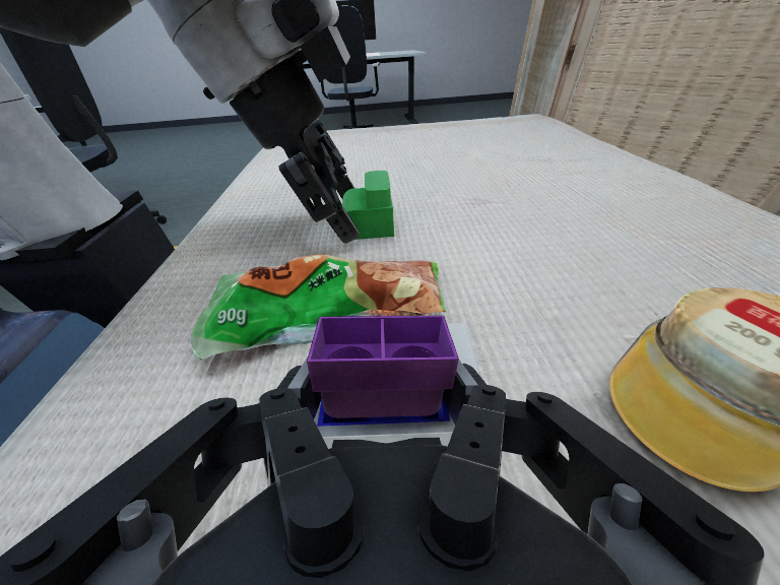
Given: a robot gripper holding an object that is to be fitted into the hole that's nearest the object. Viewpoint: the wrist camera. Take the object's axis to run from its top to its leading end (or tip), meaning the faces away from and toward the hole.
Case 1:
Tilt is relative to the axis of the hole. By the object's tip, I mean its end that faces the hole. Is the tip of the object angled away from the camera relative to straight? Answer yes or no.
no
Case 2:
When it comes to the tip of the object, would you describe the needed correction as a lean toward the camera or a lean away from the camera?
Away
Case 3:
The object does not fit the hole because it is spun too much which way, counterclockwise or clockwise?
counterclockwise
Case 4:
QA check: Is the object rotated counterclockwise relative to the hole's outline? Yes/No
Yes
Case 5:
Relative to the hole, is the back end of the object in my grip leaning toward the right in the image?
Yes
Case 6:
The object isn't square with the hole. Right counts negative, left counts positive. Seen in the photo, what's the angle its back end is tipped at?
-5°
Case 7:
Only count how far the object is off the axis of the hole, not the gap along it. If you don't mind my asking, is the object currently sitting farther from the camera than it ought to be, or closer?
closer
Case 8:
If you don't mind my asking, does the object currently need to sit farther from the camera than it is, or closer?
farther
